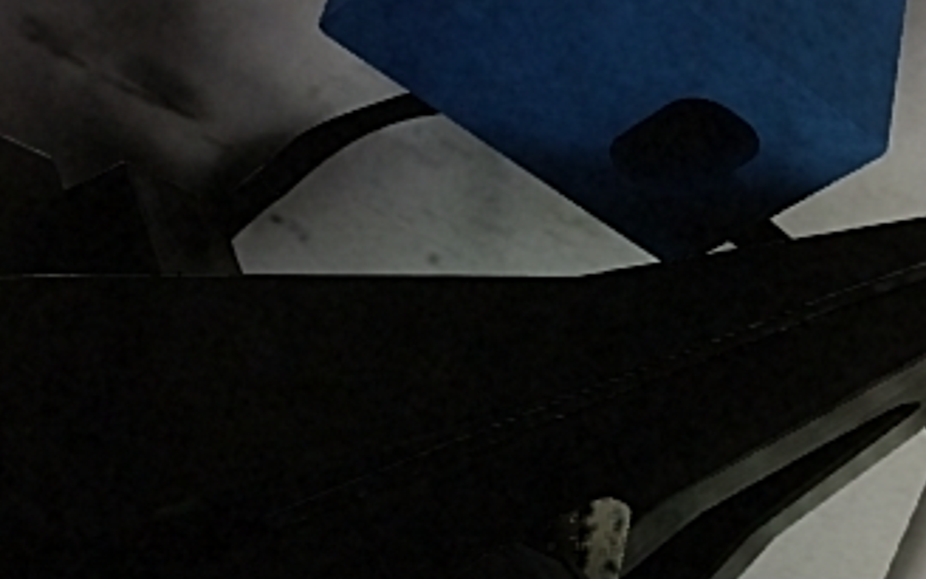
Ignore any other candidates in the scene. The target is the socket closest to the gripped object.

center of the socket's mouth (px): [683, 149]
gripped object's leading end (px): [581, 520]
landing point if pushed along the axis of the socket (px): [663, 125]

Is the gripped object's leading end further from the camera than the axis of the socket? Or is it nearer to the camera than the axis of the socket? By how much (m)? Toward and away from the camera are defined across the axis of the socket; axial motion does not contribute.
nearer, 0.0021 m

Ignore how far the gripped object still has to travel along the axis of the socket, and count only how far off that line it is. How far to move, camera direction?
2.1 mm away from the camera.

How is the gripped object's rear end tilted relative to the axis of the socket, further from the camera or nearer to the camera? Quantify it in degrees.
0°
